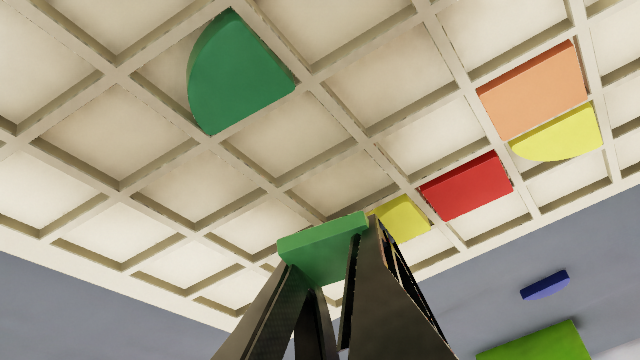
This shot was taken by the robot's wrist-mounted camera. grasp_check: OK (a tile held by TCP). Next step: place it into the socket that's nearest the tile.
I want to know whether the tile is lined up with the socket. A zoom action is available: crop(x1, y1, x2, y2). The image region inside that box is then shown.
crop(240, 30, 530, 320)
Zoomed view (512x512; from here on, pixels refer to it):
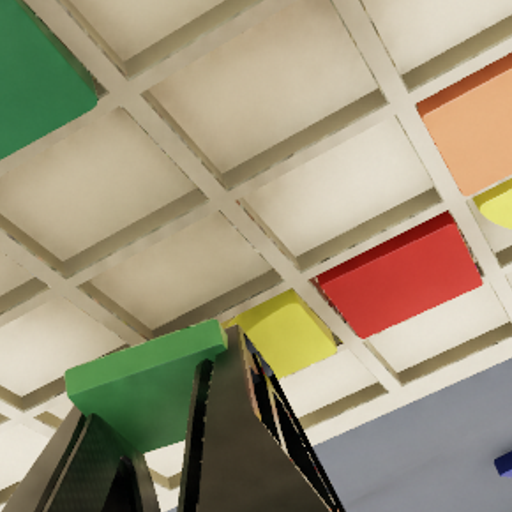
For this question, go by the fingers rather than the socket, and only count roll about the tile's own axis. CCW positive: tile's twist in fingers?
-9°
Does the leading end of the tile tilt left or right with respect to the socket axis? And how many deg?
3° right
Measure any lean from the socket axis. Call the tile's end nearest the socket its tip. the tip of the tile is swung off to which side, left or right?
right
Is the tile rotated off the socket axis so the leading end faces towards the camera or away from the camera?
away
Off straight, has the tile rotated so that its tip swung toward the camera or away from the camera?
Away from the camera
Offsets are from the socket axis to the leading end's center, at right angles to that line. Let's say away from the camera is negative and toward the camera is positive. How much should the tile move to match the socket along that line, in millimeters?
+1.5 mm
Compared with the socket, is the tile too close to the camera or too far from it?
Too far
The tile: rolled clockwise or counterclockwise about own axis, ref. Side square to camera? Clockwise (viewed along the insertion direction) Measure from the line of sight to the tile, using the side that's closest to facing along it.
counterclockwise
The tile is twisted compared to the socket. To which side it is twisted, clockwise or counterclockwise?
Clockwise
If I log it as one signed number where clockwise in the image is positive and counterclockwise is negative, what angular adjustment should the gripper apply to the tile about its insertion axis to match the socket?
-10°
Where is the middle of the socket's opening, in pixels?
(184, 283)
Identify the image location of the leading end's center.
(165, 379)
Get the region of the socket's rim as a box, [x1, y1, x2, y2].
[76, 210, 284, 346]
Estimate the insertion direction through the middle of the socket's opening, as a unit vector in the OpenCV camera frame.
[-0.22, -0.79, 0.58]
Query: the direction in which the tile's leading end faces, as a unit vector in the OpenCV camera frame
[-0.16, -0.78, 0.61]
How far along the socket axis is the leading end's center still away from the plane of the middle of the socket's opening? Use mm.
15.7 mm
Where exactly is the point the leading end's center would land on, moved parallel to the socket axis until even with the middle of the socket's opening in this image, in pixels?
(143, 300)
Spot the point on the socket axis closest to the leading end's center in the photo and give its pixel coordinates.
(208, 362)
